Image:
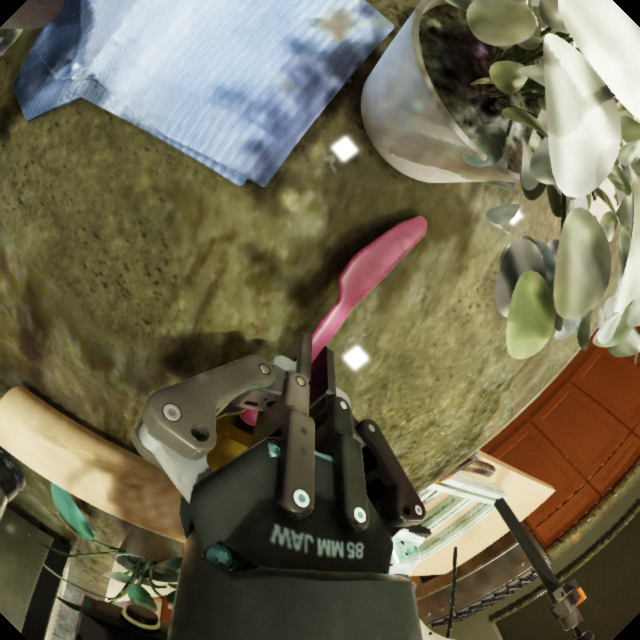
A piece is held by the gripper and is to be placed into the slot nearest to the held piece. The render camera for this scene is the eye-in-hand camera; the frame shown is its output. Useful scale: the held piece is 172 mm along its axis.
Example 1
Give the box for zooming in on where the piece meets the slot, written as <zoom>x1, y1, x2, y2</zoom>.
<zoom>200, 380, 300, 480</zoom>
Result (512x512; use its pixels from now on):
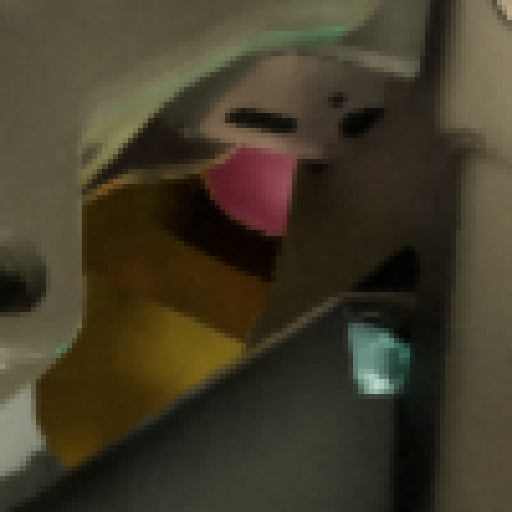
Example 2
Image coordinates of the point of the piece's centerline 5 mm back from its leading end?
x=262, y=193
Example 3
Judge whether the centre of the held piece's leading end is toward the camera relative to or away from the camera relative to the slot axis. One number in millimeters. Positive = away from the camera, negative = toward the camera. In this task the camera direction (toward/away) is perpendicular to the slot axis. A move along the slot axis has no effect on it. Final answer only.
0.4
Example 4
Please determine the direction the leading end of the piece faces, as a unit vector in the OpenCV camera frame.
[-0.63, 0.77, -0.02]
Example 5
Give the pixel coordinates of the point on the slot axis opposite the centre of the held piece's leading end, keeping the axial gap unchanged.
x=236, y=222
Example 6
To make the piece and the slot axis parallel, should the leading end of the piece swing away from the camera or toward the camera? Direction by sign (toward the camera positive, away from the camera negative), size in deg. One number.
-13
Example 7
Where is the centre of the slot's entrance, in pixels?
x=226, y=233
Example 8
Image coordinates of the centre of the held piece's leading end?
x=238, y=221
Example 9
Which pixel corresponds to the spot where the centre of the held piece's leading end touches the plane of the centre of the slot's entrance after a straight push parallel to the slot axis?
x=229, y=233
